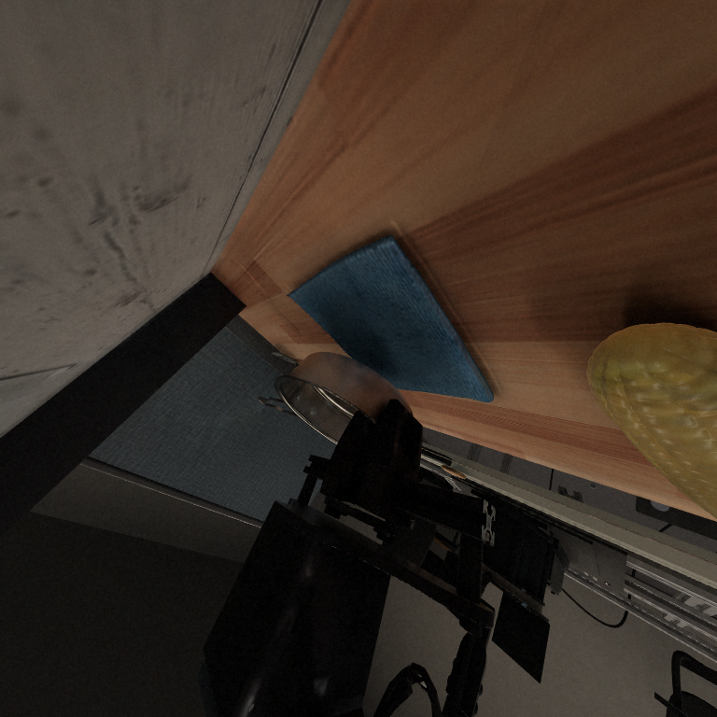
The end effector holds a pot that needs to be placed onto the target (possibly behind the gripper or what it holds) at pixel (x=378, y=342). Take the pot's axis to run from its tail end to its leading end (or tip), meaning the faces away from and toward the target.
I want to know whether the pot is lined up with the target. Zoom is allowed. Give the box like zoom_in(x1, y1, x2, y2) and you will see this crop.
zoom_in(230, 100, 560, 430)
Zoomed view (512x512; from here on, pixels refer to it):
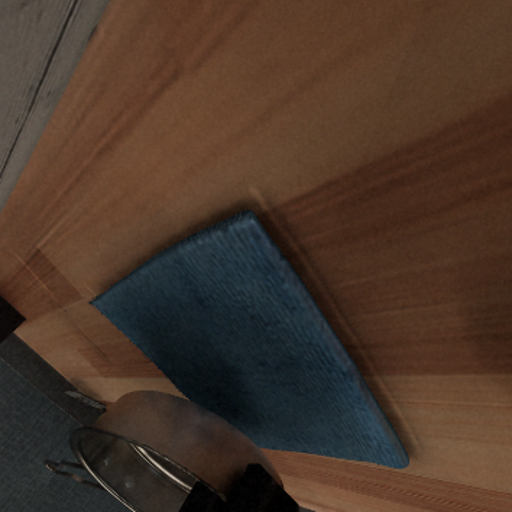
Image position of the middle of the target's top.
[231, 376]
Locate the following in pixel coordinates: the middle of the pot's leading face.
[197, 454]
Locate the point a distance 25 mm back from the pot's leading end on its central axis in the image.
[169, 499]
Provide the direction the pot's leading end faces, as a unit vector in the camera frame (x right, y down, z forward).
[0.49, -0.70, 0.52]
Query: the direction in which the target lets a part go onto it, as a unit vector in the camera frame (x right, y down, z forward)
[0.52, -0.76, 0.39]
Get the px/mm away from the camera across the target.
1.1
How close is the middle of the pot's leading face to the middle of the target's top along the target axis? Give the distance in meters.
0.028 m
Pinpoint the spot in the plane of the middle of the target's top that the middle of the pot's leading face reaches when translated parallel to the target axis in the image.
[226, 408]
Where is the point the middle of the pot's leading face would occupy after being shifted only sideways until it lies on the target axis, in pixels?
[195, 429]
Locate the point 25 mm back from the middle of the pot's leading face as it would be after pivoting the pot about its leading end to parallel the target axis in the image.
[167, 500]
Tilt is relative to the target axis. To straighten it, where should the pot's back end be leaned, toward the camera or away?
It should be leaned away from the camera.
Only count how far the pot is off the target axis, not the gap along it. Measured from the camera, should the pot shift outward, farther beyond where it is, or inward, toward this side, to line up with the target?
Inward
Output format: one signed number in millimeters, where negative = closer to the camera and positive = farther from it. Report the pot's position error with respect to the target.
31
